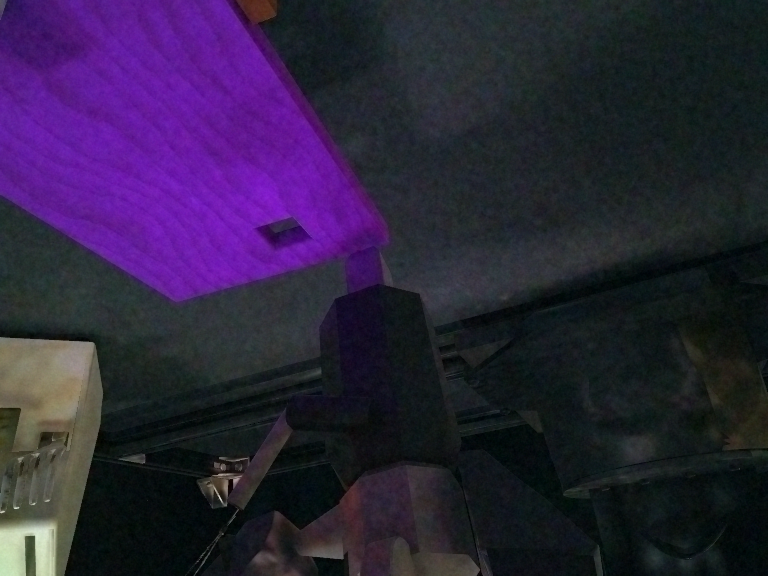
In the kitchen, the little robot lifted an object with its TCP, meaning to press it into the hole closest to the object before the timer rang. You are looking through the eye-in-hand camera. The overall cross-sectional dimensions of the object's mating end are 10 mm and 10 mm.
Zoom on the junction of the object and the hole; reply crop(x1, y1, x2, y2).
crop(190, 140, 540, 490)
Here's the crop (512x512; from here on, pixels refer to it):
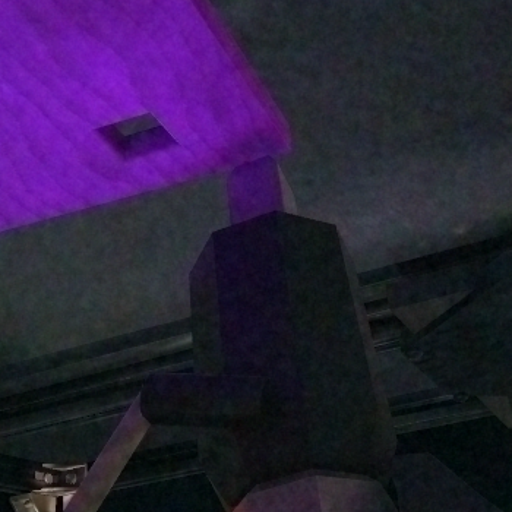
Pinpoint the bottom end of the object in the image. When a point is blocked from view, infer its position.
(258, 172)
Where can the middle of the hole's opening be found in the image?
(136, 139)
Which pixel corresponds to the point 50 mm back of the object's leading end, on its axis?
(292, 400)
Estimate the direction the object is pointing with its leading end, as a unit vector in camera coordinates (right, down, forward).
[-0.12, -0.71, 0.70]
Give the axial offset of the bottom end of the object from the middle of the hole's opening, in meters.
0.006 m
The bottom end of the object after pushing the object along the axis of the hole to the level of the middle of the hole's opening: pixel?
(255, 146)
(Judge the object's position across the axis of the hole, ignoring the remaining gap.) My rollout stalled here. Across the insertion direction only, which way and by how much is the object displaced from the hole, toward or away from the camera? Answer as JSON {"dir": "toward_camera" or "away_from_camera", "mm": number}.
{"dir": "away_from_camera", "mm": 4}
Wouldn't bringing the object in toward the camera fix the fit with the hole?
Yes
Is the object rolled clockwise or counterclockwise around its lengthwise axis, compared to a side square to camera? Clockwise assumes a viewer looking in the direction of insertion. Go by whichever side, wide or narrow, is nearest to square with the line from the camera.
counterclockwise
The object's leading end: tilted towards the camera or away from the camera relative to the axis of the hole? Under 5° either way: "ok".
away
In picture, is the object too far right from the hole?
Yes
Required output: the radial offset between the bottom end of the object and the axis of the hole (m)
0.023 m
